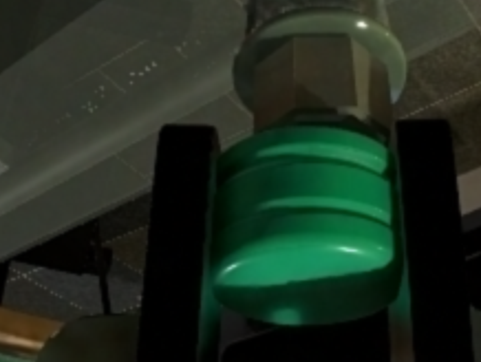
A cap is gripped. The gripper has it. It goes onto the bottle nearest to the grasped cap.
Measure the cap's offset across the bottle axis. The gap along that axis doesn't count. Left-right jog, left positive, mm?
-2.5 mm
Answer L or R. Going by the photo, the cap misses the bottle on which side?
L
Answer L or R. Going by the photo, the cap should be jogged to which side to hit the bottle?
R
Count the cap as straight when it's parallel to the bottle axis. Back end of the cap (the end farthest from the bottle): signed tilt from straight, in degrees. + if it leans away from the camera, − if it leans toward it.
5°
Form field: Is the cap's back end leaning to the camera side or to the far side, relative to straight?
The back end leans 5° to the far side.
